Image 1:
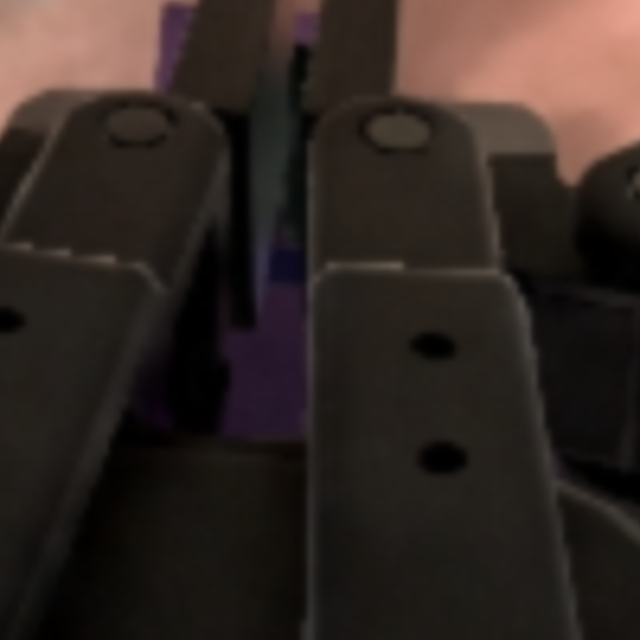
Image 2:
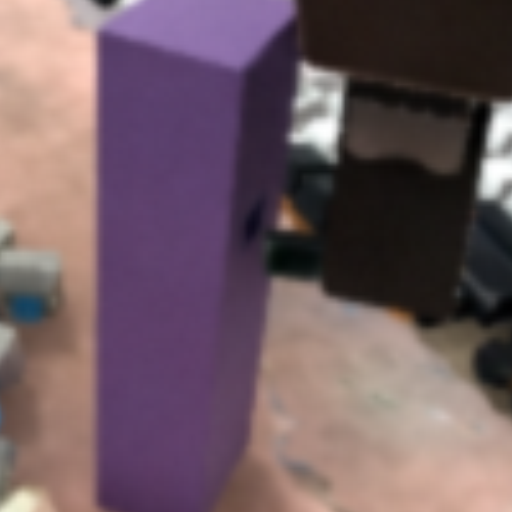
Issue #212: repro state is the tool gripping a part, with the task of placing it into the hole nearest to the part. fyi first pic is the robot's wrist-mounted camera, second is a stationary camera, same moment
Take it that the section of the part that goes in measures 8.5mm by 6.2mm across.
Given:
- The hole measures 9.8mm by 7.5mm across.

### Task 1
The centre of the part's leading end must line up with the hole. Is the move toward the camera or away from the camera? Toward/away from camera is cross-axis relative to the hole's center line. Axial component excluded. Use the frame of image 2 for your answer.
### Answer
Toward
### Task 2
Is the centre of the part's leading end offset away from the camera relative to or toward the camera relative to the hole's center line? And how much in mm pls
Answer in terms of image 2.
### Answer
Away, 2.6 mm
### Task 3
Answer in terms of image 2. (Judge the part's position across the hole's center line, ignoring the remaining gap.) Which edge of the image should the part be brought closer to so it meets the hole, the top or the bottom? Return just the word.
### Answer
top
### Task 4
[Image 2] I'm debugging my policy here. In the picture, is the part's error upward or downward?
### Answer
Downward
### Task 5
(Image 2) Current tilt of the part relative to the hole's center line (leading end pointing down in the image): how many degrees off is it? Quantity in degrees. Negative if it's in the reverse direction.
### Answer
7
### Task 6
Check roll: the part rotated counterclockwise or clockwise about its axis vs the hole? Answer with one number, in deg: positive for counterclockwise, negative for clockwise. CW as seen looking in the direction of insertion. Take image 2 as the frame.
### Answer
-10
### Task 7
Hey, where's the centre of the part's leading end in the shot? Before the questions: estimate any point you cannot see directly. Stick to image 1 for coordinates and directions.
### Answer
(309, 230)
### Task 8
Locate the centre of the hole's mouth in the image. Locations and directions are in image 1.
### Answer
(310, 266)
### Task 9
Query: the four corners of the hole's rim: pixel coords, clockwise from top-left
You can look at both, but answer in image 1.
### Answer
(259, 245), (357, 250), (362, 288), (261, 283)
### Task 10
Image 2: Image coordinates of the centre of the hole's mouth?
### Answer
(254, 222)
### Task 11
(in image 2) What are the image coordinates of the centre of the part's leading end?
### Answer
(260, 247)
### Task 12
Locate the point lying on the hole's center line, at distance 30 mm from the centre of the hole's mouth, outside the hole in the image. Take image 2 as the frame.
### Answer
(426, 273)
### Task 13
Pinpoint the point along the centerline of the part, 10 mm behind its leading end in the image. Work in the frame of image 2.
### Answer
(317, 257)
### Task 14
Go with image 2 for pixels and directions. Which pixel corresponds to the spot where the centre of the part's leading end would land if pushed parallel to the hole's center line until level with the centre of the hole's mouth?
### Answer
(251, 245)
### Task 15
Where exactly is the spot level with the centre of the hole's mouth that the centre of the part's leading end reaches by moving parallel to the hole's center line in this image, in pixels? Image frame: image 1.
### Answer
(308, 243)
